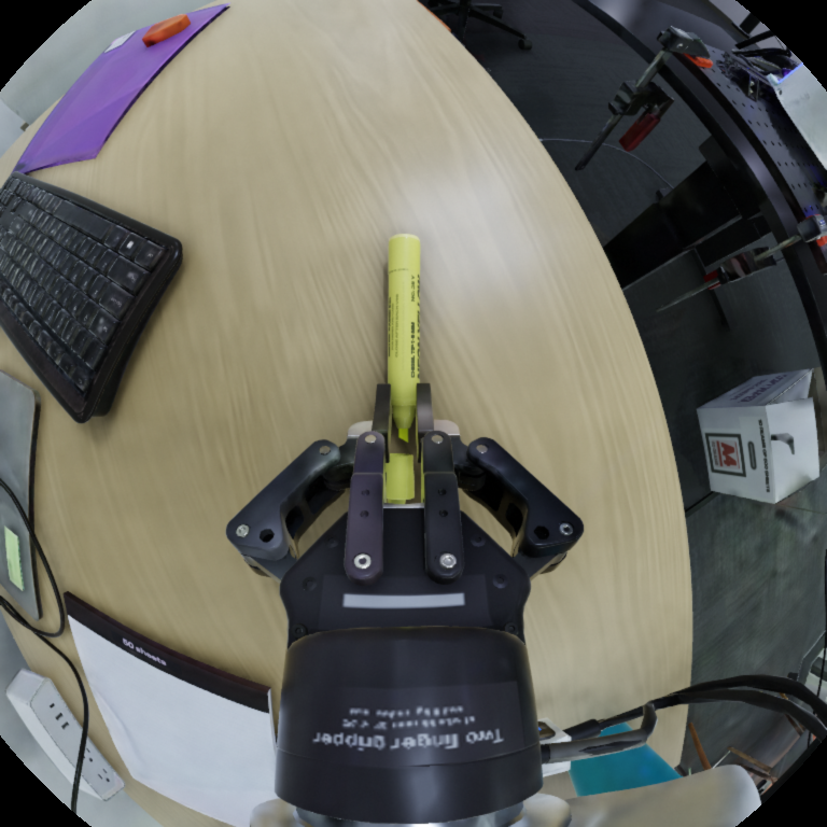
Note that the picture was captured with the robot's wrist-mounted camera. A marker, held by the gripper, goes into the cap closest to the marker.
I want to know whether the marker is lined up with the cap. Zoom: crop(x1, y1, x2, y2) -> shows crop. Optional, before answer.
crop(350, 410, 460, 520)
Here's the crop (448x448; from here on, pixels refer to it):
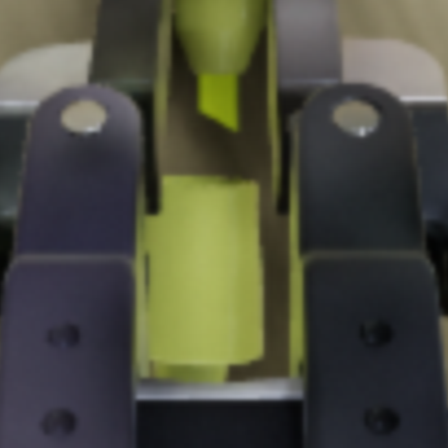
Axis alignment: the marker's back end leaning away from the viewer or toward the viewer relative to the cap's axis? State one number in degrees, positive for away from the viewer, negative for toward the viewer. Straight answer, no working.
-4
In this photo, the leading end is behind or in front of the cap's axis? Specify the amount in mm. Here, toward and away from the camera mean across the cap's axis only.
Hard to tell from this view: probably between 8.0 mm in front and 19.0 mm behind. A closer look or another angle would help.
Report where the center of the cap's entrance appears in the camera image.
x=200, y=180
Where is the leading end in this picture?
x=226, y=129
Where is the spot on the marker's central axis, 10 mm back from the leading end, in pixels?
x=226, y=53
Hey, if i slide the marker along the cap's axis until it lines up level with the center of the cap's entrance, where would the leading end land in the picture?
x=223, y=180
